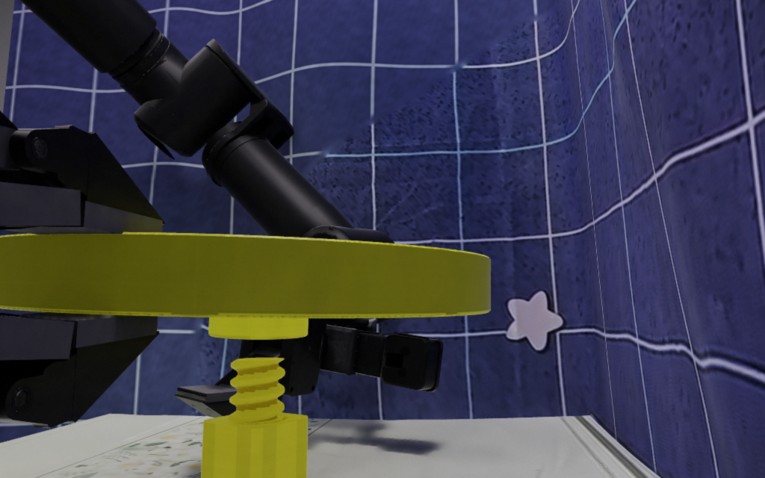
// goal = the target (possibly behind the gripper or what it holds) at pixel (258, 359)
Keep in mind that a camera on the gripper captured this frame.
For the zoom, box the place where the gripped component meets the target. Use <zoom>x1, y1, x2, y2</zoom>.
<zoom>170, 250, 340, 420</zoom>
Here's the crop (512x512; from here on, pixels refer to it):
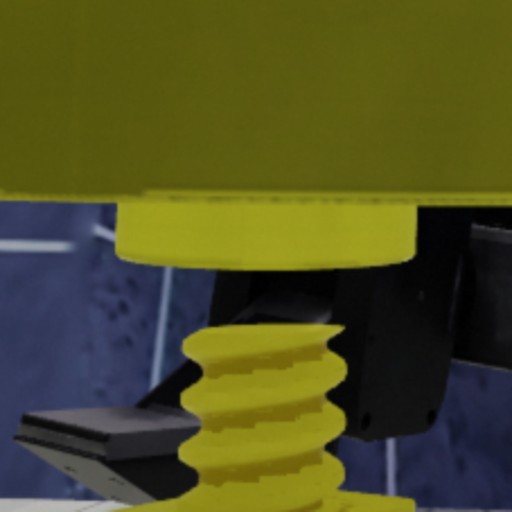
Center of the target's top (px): [267, 329]
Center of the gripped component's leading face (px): [267, 256]
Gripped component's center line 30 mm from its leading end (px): [277, 43]
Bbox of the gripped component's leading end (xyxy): [115, 244, 415, 270]
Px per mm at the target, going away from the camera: 0.5
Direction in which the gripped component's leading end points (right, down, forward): [-0.02, 1.00, -0.09]
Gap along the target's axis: 1.0 cm
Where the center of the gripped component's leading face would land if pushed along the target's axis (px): [265, 325]
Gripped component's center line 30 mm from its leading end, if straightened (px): [273, 44]
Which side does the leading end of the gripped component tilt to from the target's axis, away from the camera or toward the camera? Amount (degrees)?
Away, 4 degrees
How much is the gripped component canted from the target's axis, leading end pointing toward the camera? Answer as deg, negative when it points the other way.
-4
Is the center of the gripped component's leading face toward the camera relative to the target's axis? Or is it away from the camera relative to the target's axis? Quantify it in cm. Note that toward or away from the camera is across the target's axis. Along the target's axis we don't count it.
Can't tell exactly from this view: probably between 0.0 cm and 1.9 cm away. A closer look or another angle would help.
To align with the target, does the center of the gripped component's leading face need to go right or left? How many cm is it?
0.0 cm
